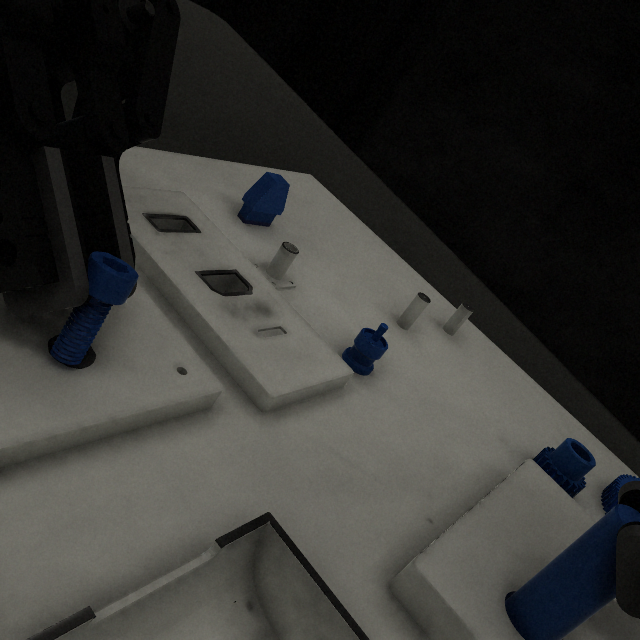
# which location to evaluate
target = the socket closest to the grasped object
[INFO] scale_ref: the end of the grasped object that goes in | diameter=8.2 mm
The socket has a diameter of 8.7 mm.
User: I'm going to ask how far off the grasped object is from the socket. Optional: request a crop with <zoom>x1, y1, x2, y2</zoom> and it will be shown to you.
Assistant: <zoom>0, 220, 180, 400</zoom>
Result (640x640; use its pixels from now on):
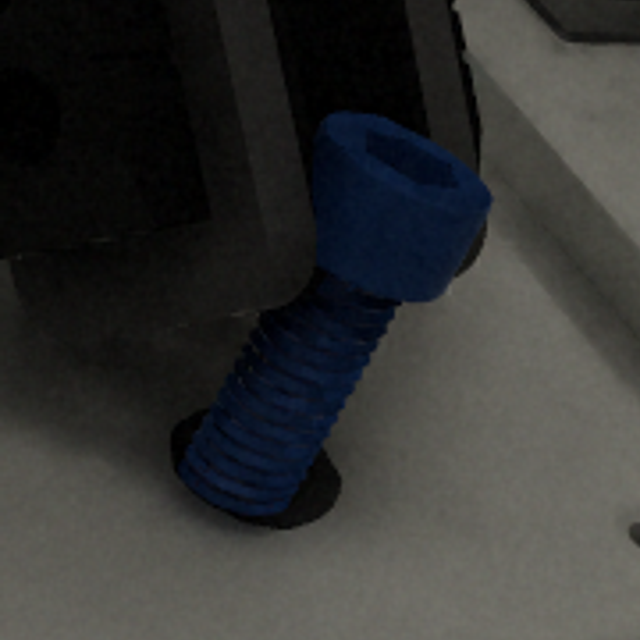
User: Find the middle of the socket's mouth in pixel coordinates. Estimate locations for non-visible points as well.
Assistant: (256,465)
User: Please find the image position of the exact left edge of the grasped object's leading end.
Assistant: (178,460)
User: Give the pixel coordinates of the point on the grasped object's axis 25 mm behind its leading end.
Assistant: (391,201)
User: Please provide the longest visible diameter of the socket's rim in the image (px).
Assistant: 124 px
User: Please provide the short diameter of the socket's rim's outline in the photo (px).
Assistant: 74 px
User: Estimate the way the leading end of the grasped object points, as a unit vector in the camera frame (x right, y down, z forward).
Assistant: [-0.54, 0.81, 0.23]
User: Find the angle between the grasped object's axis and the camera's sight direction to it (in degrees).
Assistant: 63 degrees
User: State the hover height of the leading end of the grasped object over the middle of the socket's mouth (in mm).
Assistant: 1.2 mm
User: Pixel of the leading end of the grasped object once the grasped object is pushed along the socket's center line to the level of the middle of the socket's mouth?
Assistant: (227,497)
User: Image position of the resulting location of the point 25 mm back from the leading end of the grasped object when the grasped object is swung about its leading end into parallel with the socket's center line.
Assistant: (357,224)
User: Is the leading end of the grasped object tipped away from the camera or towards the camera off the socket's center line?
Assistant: Towards
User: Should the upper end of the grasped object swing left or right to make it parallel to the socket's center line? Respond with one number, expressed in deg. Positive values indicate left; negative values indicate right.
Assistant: 3
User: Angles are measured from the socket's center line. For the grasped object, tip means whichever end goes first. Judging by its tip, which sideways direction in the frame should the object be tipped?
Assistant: Right
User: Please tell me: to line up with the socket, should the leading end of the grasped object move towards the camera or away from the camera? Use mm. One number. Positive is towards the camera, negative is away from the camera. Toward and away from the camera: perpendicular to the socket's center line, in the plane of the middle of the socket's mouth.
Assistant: -4.6
